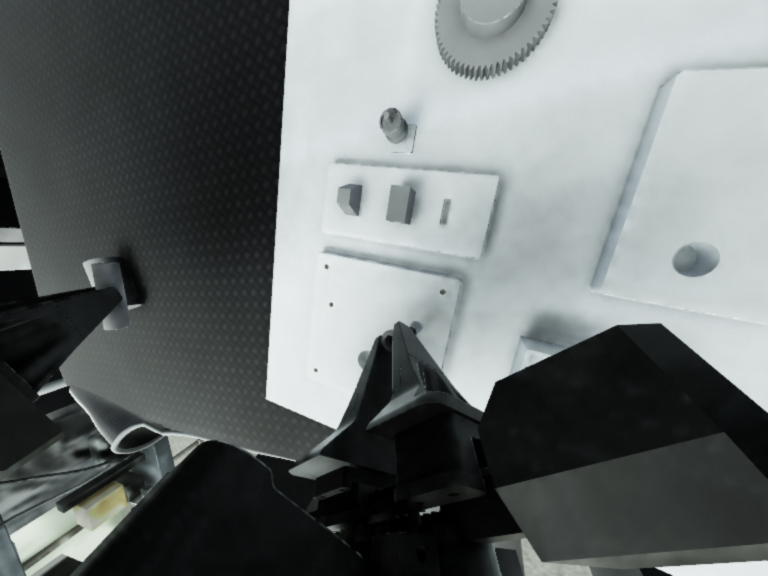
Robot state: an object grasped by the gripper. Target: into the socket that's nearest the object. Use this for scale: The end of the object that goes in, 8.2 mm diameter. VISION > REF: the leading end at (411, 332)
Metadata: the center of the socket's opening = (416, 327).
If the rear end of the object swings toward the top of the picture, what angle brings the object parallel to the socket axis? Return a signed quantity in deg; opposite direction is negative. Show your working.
Leading end at (411, 332)
20 mm back along its center line: (396, 338)
If it were straight, that would be at (404, 343)
The difference has a component of 3.3 px toward the top of the picture
At about 1.54 px/mm, that's 3.3 / 1.54 = 2.1 mm
Its rear end leans asin(2.1 / 20) = 6° that way, so its leading end points toward the bottom of the picture
Answer: -6

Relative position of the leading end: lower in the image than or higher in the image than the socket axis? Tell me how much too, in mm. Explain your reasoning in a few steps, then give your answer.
Leading end at (411, 332), socket at (416, 327)
Gap along the axis ≈ 7.1 mm
Pushed straight in, it lands at (413, 329)
Its miss has a component of 2.6 px toward the bottom of the picture
Scale that way ≈ 1.34 px/mm
Offset = 2.6 / 1.34 = 1.9 mm
Answer: lower, 1.9 mm

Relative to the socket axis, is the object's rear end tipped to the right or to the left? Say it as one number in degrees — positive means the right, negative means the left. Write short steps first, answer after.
Leading end at (411, 332)
20 mm back along its center line: (396, 338)
If it were straight, that would be at (404, 343)
The difference has a component of 7.7 px to the left
At about 1.57 px/mm, that's 7.7 / 1.57 = 4.9 mm
Its rear end leans asin(4.9 / 20) = 14° that way, so its leading end points to the right
Answer: -14
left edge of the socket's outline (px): (409, 326)
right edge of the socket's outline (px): (422, 327)
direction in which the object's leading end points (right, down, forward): [0.55, -0.03, 0.84]
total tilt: 15°
